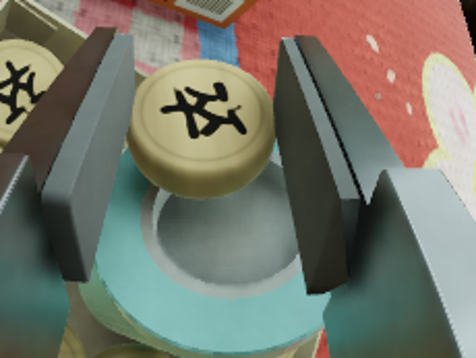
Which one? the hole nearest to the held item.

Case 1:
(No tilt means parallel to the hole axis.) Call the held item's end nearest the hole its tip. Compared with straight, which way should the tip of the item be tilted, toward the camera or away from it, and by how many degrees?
Toward the camera, 4°

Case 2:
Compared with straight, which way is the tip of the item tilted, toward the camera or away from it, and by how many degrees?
Away from the camera, 4°

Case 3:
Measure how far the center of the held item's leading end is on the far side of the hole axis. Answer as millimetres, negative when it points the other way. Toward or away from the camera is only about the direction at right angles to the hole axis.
12.8

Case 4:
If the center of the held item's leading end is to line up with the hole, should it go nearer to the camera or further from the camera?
nearer

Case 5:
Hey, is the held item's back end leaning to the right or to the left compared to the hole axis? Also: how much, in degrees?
right, 4 deg
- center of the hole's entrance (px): [231, 212]
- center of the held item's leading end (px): [200, 143]
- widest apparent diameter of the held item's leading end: 134 px
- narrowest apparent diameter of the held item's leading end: 110 px
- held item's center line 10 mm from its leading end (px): [202, 111]
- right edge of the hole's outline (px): [308, 211]
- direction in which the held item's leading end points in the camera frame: [-0.02, 0.63, 0.78]
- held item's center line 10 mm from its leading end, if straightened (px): [198, 108]
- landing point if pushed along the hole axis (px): [201, 160]
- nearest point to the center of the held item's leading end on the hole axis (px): [232, 196]
